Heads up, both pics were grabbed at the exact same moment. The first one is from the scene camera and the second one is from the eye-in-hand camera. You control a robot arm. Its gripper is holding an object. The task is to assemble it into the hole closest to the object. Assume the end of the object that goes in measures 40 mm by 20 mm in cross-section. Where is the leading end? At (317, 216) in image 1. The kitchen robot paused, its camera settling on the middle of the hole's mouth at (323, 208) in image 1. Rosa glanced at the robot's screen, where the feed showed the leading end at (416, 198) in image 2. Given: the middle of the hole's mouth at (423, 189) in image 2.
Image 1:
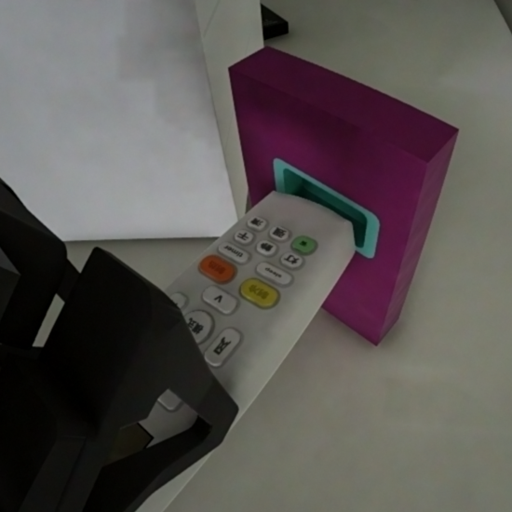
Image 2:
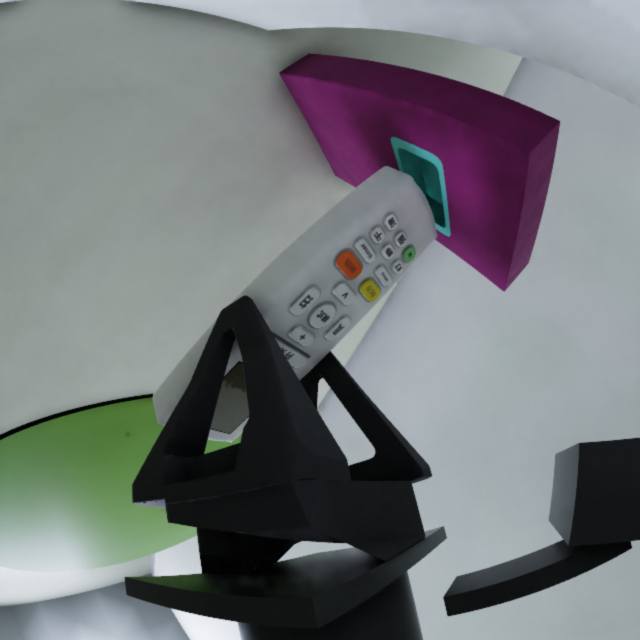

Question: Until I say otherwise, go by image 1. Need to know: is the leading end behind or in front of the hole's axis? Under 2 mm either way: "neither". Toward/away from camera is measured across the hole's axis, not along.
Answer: neither
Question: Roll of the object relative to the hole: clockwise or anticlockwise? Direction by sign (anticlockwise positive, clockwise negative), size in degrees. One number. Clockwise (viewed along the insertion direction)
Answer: 9.5
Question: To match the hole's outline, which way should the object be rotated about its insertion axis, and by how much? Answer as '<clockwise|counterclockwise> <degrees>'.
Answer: clockwise 9.5
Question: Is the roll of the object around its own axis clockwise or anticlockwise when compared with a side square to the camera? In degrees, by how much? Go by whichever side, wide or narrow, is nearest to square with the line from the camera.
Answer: Anticlockwise, 34.8°
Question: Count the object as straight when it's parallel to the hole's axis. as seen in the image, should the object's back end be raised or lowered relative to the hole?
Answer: it should be raised.
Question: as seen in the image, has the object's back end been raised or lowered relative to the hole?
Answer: it's been lowered.
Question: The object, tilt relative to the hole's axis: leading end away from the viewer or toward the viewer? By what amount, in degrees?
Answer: Away, 1.0°
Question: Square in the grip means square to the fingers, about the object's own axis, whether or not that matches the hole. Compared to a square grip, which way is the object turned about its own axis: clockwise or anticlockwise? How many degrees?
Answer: Clockwise, 1.1°
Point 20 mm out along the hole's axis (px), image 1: (290, 239)
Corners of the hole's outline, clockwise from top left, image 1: (282, 165), (368, 216), (363, 250), (285, 201)
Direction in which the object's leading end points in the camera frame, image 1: [0.58, -0.68, 0.45]
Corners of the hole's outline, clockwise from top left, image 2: (396, 145), (437, 165), (446, 230), (413, 208)
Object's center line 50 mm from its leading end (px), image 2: (336, 276)
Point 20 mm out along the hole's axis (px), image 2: (393, 217)
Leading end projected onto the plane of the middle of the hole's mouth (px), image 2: (424, 191)
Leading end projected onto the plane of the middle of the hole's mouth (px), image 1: (325, 209)
